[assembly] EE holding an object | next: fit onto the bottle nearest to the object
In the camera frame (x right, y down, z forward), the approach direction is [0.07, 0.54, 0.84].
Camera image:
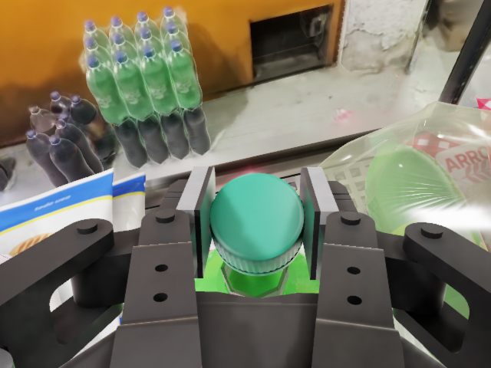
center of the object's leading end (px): [258, 231]
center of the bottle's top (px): [254, 266]
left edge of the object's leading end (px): [213, 236]
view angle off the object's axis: 20.0°
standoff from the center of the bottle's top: 21.2 mm
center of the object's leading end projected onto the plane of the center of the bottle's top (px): [260, 256]
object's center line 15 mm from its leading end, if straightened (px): [256, 210]
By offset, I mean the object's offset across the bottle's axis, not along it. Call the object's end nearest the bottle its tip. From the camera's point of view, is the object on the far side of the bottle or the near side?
The far side
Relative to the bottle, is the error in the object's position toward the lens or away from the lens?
Away from the lens
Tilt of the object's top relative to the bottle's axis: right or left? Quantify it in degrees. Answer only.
right, 0.3°
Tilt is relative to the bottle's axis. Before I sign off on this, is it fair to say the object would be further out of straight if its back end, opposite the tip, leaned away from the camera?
No
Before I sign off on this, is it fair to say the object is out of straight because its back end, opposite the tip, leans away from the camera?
No
